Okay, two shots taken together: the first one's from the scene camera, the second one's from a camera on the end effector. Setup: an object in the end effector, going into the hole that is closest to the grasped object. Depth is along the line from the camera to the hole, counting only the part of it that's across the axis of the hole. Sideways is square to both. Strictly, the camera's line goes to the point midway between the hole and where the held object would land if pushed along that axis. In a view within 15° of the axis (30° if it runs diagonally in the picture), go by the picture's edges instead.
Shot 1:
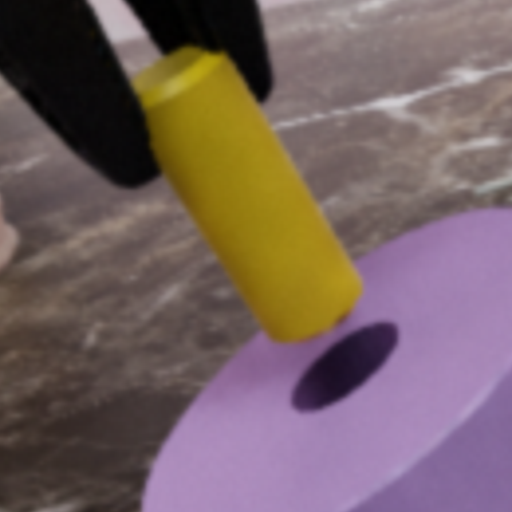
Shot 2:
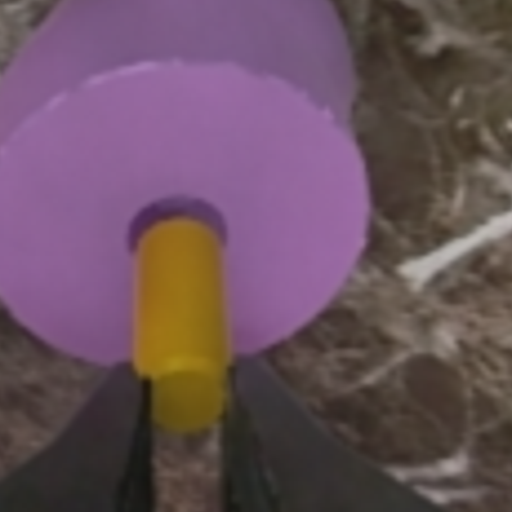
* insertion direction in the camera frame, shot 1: [0.53, 0.77, 0.36]
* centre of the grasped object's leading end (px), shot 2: (179, 250)
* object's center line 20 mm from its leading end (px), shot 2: (182, 338)
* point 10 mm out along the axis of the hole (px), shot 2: (184, 281)
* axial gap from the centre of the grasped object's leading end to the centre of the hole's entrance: 8.2 mm
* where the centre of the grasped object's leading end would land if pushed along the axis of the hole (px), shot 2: (173, 214)
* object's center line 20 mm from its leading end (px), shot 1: (227, 166)
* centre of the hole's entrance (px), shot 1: (344, 365)
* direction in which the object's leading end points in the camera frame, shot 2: [-0.05, -0.63, 0.78]
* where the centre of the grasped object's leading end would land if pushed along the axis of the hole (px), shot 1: (362, 369)
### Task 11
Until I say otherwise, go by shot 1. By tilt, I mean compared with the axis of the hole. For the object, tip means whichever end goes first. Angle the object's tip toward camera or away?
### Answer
toward
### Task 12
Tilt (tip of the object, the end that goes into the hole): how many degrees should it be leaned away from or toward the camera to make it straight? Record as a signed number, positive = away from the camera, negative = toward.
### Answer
-5°
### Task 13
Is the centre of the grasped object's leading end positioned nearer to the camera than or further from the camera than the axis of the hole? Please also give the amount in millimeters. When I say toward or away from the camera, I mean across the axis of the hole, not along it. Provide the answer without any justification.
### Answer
4.1 mm nearer
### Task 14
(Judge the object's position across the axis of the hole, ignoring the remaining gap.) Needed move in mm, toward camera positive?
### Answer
-4.1 mm
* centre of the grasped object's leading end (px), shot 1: (319, 315)
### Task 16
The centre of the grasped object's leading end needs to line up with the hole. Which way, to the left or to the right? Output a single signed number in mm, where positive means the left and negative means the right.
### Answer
1.2
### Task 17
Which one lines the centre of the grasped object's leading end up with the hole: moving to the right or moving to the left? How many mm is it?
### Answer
1.2 mm left
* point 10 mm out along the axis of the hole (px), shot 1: (293, 300)
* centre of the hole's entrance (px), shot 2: (177, 236)
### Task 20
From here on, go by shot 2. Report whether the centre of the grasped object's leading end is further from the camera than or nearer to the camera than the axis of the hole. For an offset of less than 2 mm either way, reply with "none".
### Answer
nearer
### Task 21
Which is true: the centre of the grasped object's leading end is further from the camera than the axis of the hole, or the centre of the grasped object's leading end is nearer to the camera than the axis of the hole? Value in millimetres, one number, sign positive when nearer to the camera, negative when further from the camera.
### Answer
4.2
